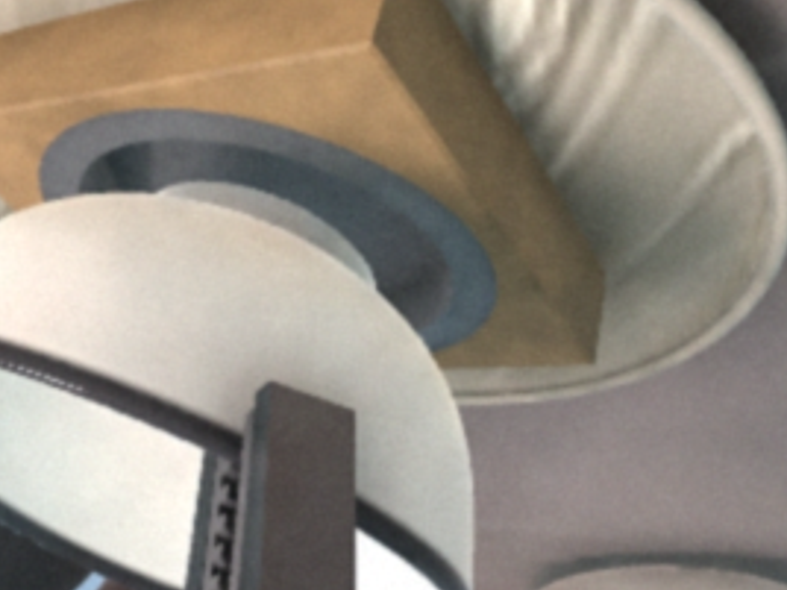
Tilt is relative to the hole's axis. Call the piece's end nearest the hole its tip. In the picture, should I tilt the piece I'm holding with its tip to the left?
Yes
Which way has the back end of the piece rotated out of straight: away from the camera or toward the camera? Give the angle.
Toward the camera, 3°
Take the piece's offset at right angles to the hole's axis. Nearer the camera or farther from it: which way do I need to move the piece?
Farther from it.
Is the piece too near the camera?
Yes
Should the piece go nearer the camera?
No
